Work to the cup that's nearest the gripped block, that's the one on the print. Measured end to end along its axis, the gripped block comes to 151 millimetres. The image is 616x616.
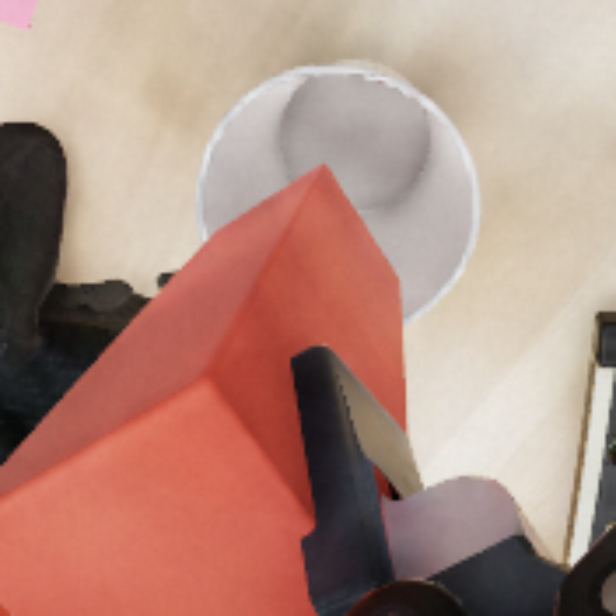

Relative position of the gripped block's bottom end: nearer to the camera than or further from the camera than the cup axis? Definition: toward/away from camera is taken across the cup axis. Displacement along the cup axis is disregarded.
Further
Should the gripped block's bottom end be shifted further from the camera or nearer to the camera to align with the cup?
Nearer
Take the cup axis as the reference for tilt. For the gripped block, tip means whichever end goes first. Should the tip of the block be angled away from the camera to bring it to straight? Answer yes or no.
no
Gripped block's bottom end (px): (306, 257)
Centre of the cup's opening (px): (334, 210)
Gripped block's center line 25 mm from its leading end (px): (296, 281)
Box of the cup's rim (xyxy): [202, 75, 471, 334]
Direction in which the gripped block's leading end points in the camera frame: [0.07, -0.25, 0.97]
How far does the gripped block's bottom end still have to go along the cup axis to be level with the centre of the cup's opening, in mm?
Unclear at this size: probably 0 to 25 mm. A closer look would settle it.
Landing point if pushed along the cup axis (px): (312, 237)
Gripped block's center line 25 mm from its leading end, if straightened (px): (294, 295)
